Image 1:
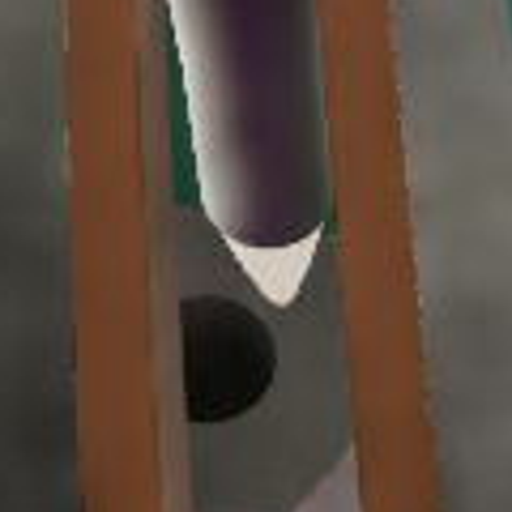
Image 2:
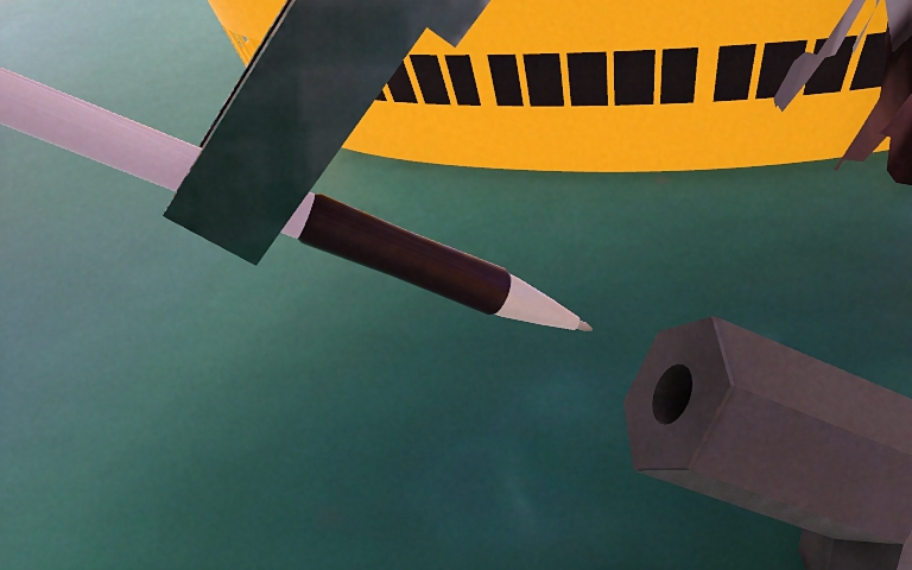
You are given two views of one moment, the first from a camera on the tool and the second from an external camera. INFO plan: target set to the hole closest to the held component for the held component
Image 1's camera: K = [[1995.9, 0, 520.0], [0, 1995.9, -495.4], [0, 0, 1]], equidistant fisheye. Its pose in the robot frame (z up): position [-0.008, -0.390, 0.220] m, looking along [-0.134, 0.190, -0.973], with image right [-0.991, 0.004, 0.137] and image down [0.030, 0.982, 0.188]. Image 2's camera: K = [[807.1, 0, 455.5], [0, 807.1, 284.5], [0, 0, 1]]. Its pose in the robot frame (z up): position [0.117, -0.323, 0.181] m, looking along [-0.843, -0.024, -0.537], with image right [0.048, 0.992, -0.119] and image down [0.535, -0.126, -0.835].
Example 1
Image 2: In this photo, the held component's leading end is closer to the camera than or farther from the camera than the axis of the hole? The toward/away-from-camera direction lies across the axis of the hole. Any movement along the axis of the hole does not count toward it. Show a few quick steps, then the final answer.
Image 2: leading end at x=591, y=329, hole at x=671, y=394
Image 1: leading end at x=282, y=304, hole at x=205, y=358
Let g be the gap along the axis, d the offset away from image 2's camera, and s the offset downward in image 2
s ≈ -6.0 mm
In image 2 it looks 17.9 mm out along the axis: 0.84 g + 0.55 d + 0.01 s = 17.9
In image 1 it looks 6.7 mm across the axis (right is positive): 0.93 d - 0.36 s = 6.7
Solving: g = 18.2 mm, d = 4.9 mm
So: Farther
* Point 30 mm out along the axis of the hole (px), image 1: x=176, y=212
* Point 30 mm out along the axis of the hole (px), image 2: x=536, y=342
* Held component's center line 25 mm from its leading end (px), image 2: x=476, y=284
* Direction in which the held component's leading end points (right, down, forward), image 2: [0.89, 0.35, 0.29]
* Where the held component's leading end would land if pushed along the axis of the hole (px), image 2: x=669, y=360
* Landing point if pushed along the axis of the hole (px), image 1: x=290, y=385

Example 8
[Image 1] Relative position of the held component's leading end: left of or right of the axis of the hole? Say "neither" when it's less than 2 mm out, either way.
Right

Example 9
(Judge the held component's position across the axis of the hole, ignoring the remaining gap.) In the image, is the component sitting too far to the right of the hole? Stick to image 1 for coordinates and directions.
Yes

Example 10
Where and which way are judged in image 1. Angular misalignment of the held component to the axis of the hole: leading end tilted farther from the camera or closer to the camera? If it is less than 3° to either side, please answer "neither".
neither

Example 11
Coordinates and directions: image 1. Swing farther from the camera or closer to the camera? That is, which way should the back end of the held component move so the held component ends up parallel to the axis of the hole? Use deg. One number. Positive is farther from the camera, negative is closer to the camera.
0

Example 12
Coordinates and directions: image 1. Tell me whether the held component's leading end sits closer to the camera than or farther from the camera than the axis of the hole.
Closer
